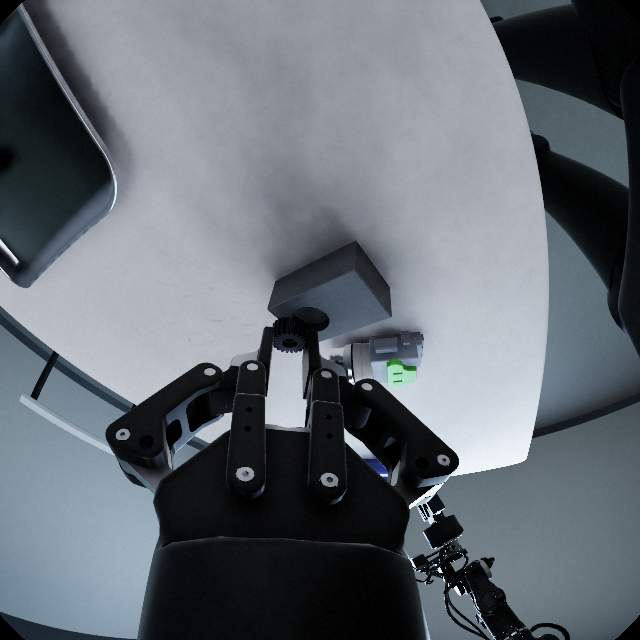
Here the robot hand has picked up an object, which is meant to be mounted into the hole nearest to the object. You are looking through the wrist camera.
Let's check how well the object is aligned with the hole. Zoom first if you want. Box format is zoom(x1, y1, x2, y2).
zoom(220, 260, 340, 380)
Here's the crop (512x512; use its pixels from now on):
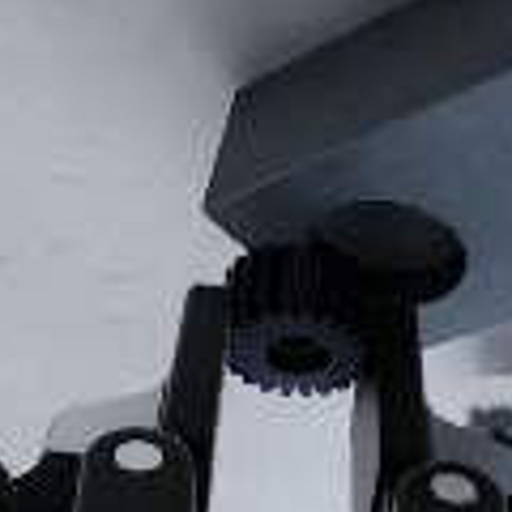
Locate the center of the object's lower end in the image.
(301, 286)
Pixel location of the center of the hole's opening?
(384, 256)
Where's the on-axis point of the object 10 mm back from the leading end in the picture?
(296, 345)
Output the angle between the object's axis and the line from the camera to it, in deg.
53°
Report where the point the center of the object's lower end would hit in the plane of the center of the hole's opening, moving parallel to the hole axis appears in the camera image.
(307, 259)
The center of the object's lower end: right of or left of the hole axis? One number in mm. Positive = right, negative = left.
-10.7
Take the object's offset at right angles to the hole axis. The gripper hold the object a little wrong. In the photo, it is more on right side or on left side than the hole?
Left side
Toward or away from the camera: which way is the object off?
Away from the camera
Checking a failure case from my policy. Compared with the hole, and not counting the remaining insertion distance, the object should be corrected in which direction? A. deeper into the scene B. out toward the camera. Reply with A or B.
B
